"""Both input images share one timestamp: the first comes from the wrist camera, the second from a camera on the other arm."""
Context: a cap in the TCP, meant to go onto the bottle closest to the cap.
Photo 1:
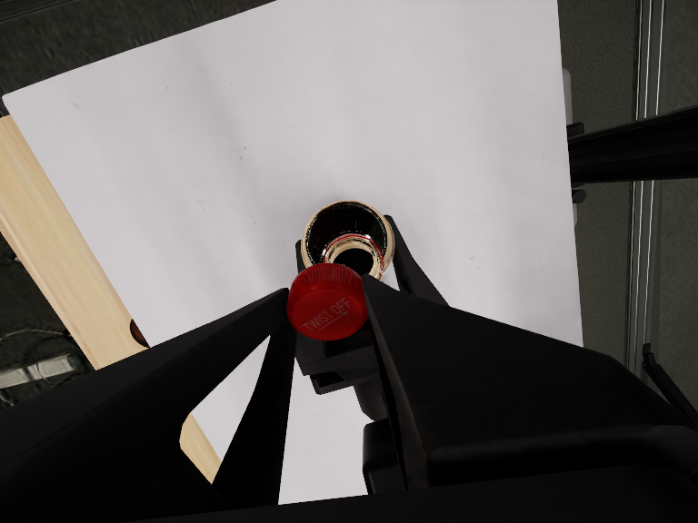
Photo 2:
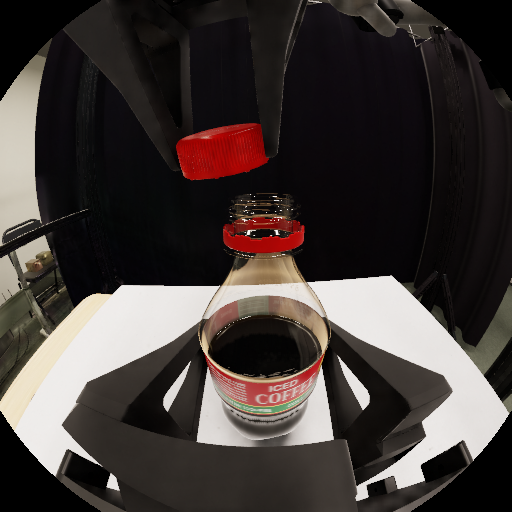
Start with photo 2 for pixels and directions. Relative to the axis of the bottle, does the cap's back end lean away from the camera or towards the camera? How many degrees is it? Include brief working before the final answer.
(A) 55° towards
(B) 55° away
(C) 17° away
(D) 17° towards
Leading end at (225, 164)
10 mm back along its center line: (220, 137)
If it were straight, that would be at (224, 136)
The difference has a component of 1.7 px towards the camera
At about 0.57 px/mm, that's 1.7 / 0.57 = 3.0 mm
Its back end leans asin(3.0 / 10) = 17° that way, so its leading end points away from the camera
Final answer: D
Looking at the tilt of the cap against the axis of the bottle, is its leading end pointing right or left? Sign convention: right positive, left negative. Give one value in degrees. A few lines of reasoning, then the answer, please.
Leading end at (225, 164)
10 mm back along its center line: (220, 137)
If it were straight, that would be at (224, 136)
The difference has a component of 3.4 px left
At about 2.98 px/mm, that's 3.4 / 2.98 = 1.1 mm
Its back end leans asin(1.1 / 10) = 6° that way, so its leading end points right
Final answer: +6
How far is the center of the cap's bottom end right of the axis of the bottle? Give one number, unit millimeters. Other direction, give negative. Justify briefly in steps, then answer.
Leading end at (225, 164), bottle at (262, 196)
Gap along the axis ≈ 11.8 mm
Pushed straight on, it lands at (227, 197)
Its miss has a component of 35.3 px left
Scale that way ≈ 2.83 px/mm
Offset = 35.3 / 2.83 = 12.5 mm
Final answer: -12.5
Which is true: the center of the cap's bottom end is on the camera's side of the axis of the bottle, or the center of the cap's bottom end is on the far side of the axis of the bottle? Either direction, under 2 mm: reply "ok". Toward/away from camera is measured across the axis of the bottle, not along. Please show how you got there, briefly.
Photo 2: leading end at (225, 164), bottle at (262, 196)
Photo 1: leading end at (328, 293), bottle at (355, 272)
Let g be the gap along the axis, d the offset away from photo 2's camera, and s the offset to the right in photo 2
s ≈ -12.5 mm
In photo 2 it looks 11.6 mm out along the axis: 0.99 g + 0.12 d + 0.01 s = 11.6
In photo 1 it looks 5.1 mm out along the axis: 0.3 g - 0.95 d - 0.08 s = 5.1
Solving: g = 11.9 mm, d = -0.6 mm
Final answer: ok
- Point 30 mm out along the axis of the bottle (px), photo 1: (362, 299)
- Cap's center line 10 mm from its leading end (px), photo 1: (328, 311)
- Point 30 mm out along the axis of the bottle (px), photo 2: (260, 114)
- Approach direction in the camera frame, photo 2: [0.03, 0.92, 0.40]
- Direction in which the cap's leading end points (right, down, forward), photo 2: [0.13, 0.74, 0.66]
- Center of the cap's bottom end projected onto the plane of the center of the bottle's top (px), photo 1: (329, 283)
